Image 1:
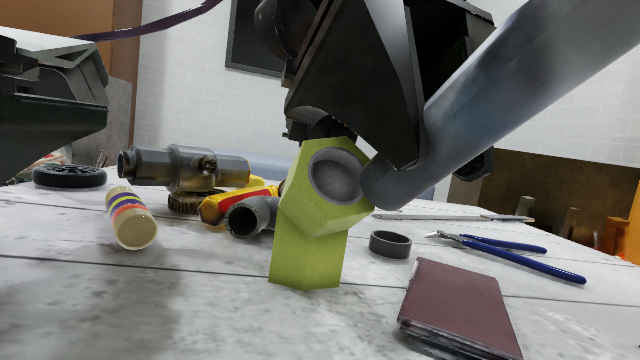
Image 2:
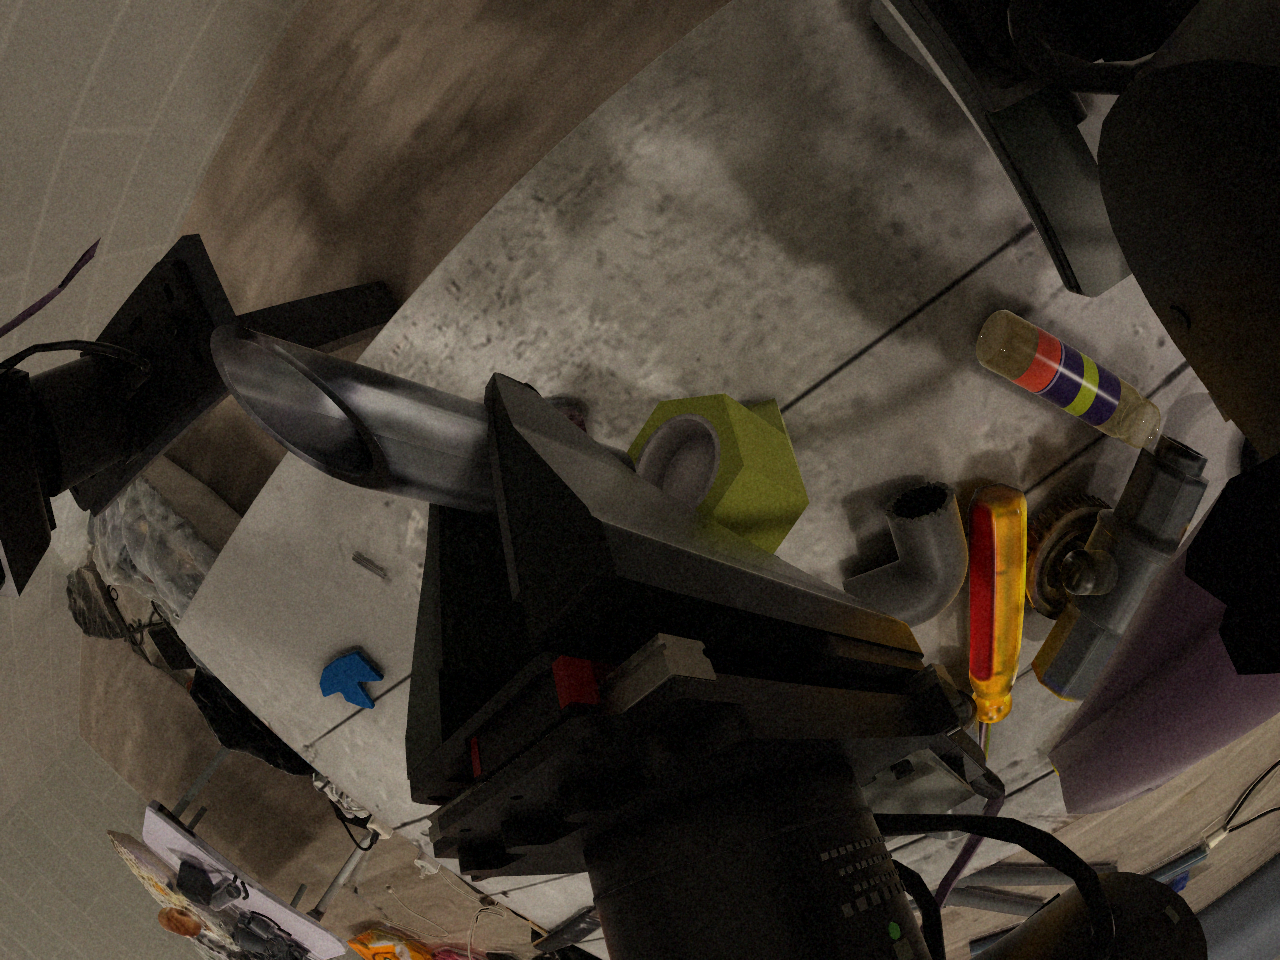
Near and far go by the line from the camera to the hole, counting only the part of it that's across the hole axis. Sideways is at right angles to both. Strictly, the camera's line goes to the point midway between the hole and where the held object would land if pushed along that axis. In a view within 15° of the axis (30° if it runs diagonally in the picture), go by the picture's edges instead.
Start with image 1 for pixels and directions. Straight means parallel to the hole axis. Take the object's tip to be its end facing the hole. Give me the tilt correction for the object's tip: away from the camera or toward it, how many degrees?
Away from the camera, 6°
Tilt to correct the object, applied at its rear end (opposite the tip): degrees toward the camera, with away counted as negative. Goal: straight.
6°
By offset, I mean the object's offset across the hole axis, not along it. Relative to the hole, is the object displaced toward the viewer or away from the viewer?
Away from the viewer
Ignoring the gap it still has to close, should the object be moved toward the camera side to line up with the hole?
Yes
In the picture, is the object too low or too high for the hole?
It's too low in the picture.
